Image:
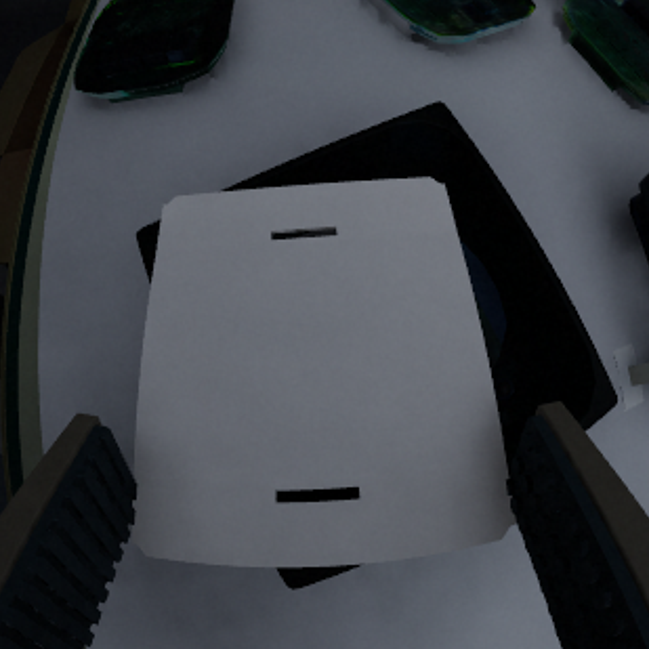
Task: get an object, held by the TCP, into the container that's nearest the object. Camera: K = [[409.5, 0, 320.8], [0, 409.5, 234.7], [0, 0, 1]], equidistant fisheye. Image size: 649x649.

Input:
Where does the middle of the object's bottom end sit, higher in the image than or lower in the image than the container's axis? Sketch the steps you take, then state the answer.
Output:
Bottom at [309, 354], container at [383, 328]
Gap along the axis ≈ 9.7 mm
Pushed straight in, it lands at [312, 356]
Its miss has a component of 27.0 px down in the image
Scale that way ≈ 4.73 px/mm
Offset = 27.0 / 4.73 = 5.7 mm
Answer: lower
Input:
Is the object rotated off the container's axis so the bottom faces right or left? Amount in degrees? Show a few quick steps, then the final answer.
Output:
Bottom at [309, 354]
10 mm back along its center line: [305, 336]
If it were straight, that would be at [306, 350]
The difference has a component of 0.7 px left
At about 6.19 px/mm, that's 0.7 / 6.19 = 0.1 mm
Its back end leans asin(0.1 / 10) = 1° that way, so its bottom points right
Answer: right, 1 degree
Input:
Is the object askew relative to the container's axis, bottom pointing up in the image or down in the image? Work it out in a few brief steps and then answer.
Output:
Bottom at [309, 354]
10 mm back along its center line: [305, 336]
If it were straight, that would be at [306, 350]
The difference has a component of 14.0 px up in the image
At about 6.11 px/mm, that's 14.0 / 6.11 = 2.3 mm
Its back end leans asin(2.3 / 10) = 13° that way, so its bottom points down in the image
Answer: down
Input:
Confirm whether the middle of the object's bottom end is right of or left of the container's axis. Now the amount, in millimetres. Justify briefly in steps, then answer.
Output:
Bottom at [309, 354], container at [383, 328]
Gap along the axis ≈ 9.7 mm
Pushed straight in, it lands at [312, 356]
Its miss has a component of 71.3 px left
Scale that way ≈ 4.8 px/mm
Offset = 71.3 / 4.8 = 14.9 mm
Answer: left, 14.9 mm
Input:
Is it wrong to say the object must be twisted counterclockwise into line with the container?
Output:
No
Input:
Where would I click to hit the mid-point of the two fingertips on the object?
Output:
[317, 443]
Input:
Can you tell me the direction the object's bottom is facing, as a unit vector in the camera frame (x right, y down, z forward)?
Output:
[0.04, 0.55, 0.84]
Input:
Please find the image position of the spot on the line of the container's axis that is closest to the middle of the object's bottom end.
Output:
[389, 322]
